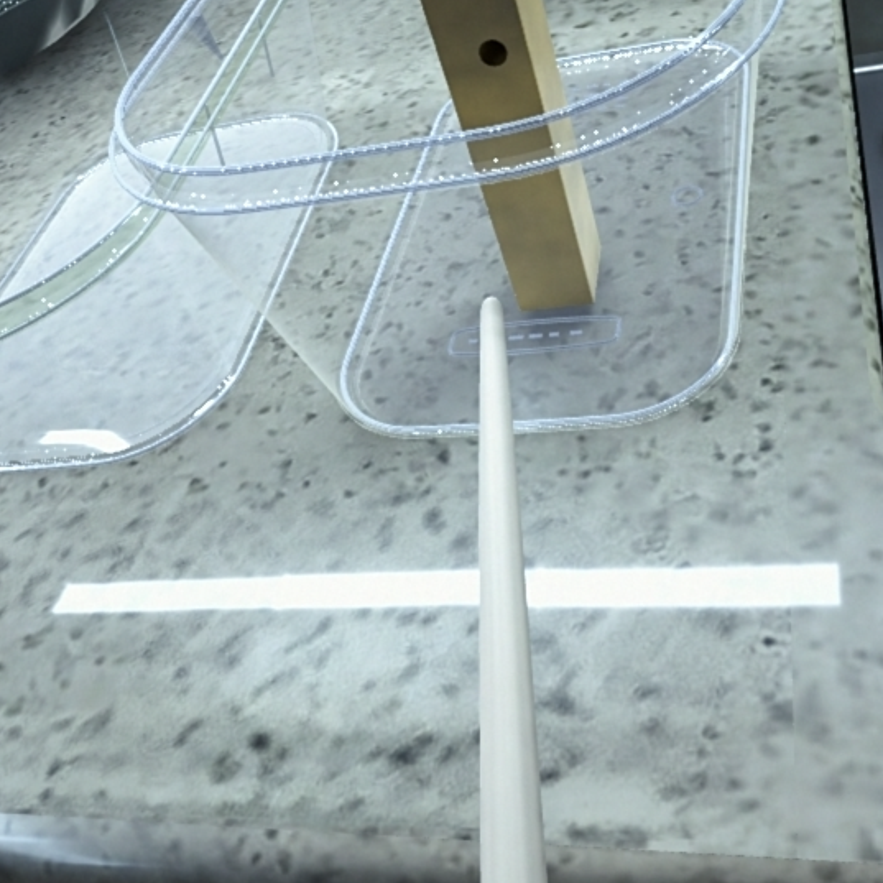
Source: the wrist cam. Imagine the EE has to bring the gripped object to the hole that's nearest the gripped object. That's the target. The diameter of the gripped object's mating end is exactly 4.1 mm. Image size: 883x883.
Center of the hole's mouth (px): (493, 53)
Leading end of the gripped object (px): (491, 302)
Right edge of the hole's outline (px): (507, 57)
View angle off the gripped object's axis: 32°
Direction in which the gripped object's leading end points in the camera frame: [-0.03, -0.65, 0.76]
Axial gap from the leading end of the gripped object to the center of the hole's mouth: 61.9 mm
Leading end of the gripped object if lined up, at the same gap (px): (437, 253)
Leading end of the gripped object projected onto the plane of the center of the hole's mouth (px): (535, 98)

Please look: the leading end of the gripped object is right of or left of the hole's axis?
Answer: Right

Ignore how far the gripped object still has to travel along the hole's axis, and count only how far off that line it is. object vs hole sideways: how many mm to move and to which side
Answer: 10.2 mm, left

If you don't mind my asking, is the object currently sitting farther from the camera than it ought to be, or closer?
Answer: farther

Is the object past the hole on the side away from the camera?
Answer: Yes

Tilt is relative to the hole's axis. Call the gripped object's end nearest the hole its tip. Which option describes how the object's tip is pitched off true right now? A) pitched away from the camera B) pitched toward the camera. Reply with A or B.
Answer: A

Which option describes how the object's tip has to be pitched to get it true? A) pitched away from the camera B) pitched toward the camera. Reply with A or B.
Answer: B

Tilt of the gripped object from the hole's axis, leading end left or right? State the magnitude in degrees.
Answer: 7° left
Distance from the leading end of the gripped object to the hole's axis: 12.4 mm
